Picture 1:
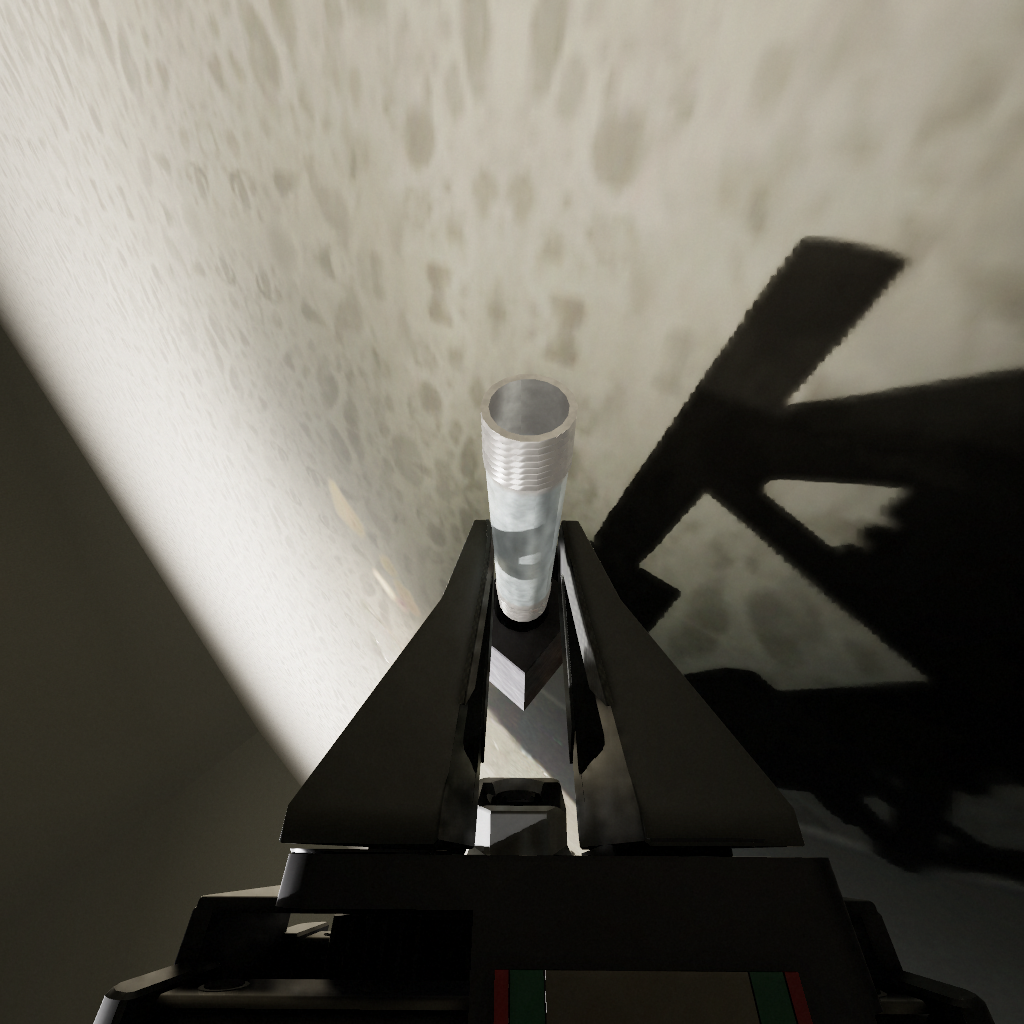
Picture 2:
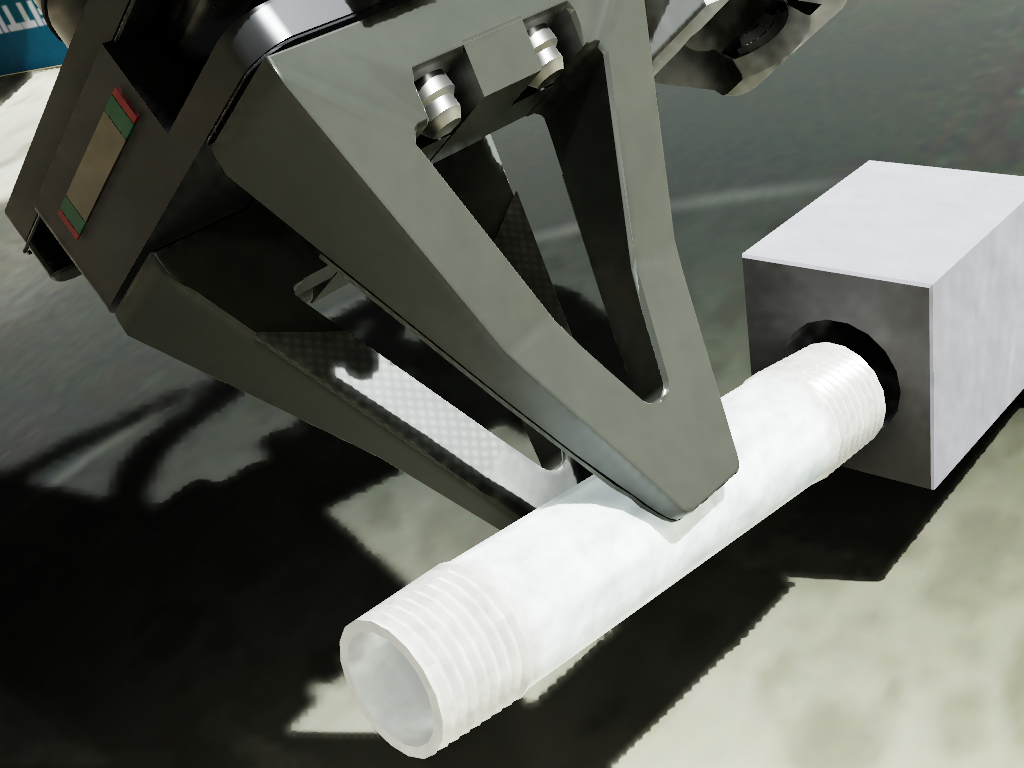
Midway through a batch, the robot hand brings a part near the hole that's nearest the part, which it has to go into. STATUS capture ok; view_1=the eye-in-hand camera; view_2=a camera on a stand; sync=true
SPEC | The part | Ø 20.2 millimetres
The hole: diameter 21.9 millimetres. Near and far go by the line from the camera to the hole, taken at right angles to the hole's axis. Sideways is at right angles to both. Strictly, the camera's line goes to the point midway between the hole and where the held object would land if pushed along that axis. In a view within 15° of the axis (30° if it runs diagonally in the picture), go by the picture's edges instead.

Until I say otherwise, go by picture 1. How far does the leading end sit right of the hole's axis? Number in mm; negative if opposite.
0.5
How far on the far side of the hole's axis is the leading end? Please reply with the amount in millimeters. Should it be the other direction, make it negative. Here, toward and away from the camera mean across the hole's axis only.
1.6
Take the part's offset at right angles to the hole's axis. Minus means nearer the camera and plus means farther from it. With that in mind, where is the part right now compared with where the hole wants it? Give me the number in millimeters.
+1.6 mm
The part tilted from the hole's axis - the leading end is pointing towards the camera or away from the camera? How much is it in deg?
away, 6°
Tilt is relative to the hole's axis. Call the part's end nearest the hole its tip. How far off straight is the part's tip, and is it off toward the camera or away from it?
6°, away from the camera
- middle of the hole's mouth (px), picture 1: (521, 605)
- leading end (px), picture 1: (523, 598)
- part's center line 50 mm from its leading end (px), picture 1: (525, 533)
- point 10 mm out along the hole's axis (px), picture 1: (521, 593)
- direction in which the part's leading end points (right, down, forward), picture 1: [0.01, 0.55, 0.84]
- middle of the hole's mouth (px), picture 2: (839, 378)
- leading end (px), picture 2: (835, 395)
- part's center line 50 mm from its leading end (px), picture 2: (645, 520)
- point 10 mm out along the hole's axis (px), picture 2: (810, 406)
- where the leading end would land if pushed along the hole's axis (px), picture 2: (843, 387)
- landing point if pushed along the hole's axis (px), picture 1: (523, 601)
